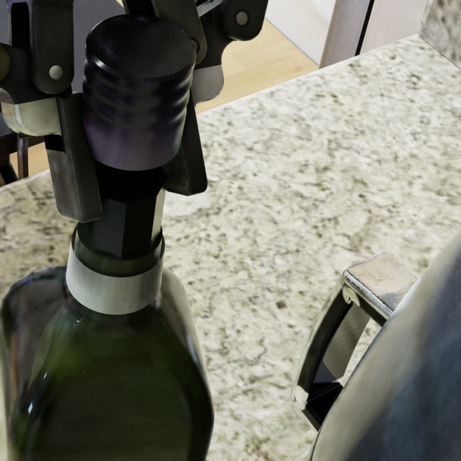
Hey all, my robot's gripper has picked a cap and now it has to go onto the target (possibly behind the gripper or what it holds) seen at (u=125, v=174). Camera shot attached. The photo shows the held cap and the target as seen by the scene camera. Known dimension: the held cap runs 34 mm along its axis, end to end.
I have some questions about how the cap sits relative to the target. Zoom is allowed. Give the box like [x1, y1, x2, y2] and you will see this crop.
[20, 20, 270, 270]
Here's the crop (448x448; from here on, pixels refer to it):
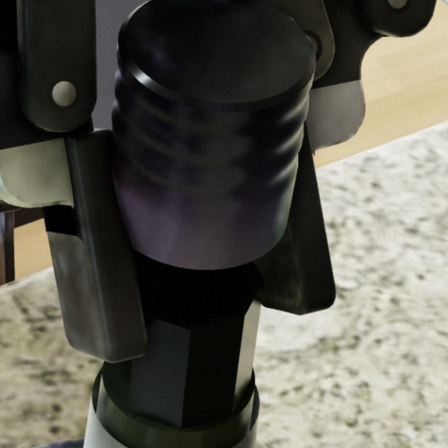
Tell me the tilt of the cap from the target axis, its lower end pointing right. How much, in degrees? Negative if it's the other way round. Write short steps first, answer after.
Lower end at (196, 206)
30 mm back along its center line: (214, 63)
If it were straight, that would be at (210, 62)
The difference has a component of 4.2 px right
At about 6.41 px/mm, that's 4.2 / 6.41 = 0.7 mm
Its top leans asin(0.7 / 30) = 1° that way, so its lower end points left
So: -1
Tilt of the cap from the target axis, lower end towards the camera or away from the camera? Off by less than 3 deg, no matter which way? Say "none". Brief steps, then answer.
If it were straight, the cap would be seen about 49° from end-on
It's seen about 49° from end-on
Its top leans 49 - 49 = 0°
So: none
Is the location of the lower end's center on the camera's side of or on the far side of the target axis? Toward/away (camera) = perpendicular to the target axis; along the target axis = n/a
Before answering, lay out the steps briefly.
Lower end at (196, 206), target at (189, 276)
Gap along the axis ≈ 13.4 mm
Pushed straight on, it lands at (190, 264)
Its miss has a component of 11.6 px away from the camera
Scale that way ≈ 3.98 px/mm
Offset = 11.6 / 3.98 = 2.9 mm
So: Far side
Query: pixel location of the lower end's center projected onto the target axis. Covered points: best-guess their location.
(195, 217)
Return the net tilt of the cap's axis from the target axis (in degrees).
1 deg
